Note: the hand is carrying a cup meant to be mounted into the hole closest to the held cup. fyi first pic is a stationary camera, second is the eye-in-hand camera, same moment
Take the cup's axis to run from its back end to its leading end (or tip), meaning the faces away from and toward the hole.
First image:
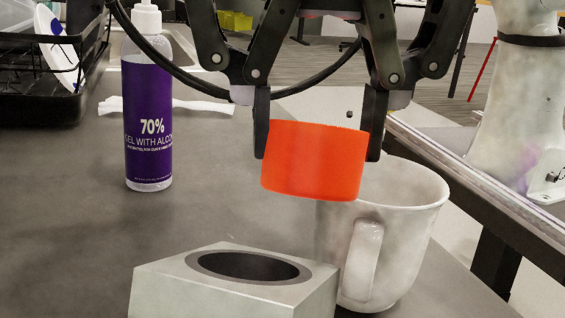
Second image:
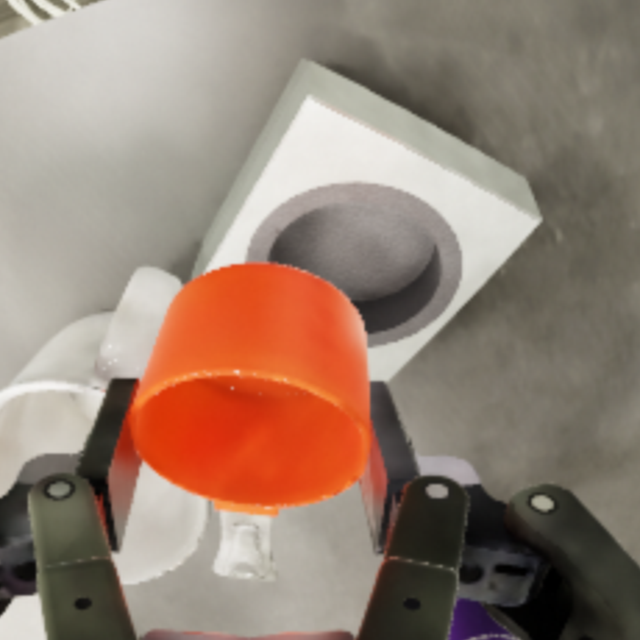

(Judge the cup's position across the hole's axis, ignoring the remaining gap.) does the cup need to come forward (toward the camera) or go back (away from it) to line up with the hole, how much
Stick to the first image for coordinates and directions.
back, 13.4 mm

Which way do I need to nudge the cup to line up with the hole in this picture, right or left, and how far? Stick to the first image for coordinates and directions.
Left, 26.0 mm

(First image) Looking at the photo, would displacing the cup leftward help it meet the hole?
Yes
